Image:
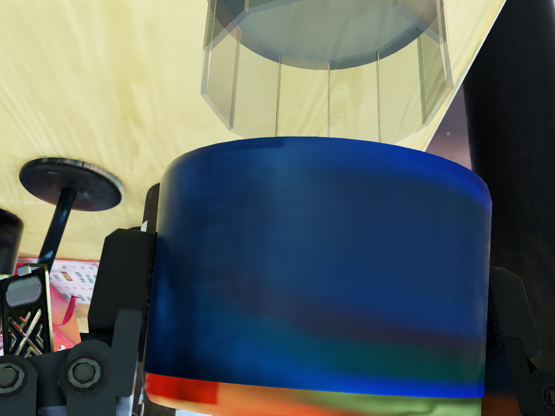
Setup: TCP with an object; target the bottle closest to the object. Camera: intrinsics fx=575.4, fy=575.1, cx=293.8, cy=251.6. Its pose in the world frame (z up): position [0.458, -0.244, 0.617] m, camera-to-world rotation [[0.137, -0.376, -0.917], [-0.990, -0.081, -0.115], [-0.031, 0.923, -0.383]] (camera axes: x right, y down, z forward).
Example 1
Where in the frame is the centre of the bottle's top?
(324, 91)

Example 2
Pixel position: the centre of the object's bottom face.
(323, 196)

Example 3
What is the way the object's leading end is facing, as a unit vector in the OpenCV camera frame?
[0.07, -0.98, 0.18]

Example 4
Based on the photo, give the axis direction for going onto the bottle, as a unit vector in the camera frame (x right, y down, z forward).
[0.03, -0.92, 0.38]

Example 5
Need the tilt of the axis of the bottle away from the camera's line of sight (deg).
51.9°

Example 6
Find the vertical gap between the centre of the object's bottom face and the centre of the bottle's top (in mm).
29 mm

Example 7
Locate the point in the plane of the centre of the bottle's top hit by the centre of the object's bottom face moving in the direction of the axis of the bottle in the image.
(325, 78)

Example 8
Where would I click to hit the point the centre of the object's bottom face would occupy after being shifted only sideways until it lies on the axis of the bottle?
(323, 207)

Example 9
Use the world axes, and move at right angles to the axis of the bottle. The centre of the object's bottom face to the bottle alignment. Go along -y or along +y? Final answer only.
-y

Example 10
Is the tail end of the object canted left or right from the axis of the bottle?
Left

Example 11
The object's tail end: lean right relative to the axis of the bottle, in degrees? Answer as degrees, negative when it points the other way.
-2.9

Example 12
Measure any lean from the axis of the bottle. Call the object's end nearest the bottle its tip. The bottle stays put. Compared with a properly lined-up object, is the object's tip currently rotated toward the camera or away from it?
The tip is rotated 12.0° toward the camera.

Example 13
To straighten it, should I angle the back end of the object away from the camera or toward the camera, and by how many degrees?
Toward the camera, 12.0 degrees

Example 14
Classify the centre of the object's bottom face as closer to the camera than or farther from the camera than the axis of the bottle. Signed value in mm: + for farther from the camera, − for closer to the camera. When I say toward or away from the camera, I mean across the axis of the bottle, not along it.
-5

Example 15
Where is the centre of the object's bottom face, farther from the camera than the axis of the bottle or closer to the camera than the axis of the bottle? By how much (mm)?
Closer, 5 mm

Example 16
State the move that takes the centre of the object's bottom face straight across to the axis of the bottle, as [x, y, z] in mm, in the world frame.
[-4.5, -0.8, 0.0]

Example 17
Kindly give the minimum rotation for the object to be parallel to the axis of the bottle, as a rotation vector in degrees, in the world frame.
[1, 12, 0]

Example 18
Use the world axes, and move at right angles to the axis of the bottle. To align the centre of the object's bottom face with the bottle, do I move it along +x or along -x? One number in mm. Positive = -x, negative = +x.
5

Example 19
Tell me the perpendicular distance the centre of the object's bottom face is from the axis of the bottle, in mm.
5 mm
